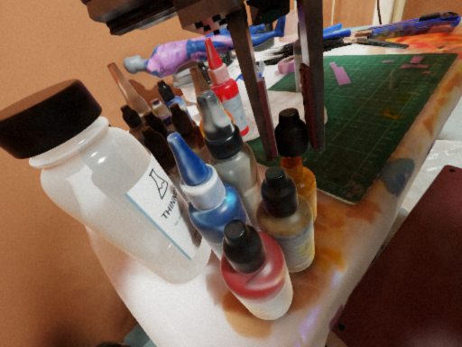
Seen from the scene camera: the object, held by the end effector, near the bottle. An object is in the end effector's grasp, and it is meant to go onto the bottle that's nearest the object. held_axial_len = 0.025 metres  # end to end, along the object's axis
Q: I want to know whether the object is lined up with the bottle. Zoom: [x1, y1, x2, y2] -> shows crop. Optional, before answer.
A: [250, 70, 350, 170]
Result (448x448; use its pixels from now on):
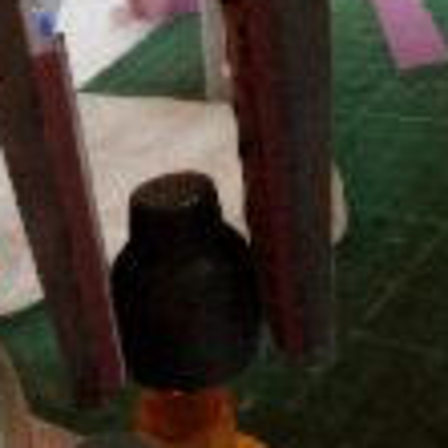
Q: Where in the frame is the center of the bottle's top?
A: (182, 408)
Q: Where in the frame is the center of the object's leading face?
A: (191, 353)
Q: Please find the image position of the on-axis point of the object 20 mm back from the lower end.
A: (173, 223)
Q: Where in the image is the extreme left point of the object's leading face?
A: (120, 364)
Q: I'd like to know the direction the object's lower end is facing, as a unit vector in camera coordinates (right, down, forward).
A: [0.29, 0.75, 0.59]
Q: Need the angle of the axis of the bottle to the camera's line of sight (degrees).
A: 47 deg
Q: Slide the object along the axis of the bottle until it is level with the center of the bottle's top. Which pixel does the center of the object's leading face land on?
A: (197, 412)
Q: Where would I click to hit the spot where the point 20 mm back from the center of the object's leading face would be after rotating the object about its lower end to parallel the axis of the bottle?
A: (177, 229)
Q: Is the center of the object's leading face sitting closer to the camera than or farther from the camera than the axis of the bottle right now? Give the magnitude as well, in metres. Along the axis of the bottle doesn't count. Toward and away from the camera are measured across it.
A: Closer, 0.001 m
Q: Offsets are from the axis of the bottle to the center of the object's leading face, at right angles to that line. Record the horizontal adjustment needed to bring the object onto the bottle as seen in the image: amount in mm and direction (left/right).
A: 2 mm left
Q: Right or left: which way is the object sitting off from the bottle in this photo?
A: right
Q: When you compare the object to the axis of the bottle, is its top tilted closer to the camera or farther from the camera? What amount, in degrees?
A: Farther, 5 deg
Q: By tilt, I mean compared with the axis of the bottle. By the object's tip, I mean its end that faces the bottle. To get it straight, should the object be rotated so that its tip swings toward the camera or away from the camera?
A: Away from the camera
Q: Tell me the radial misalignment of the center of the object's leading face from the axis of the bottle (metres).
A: 0.002 m
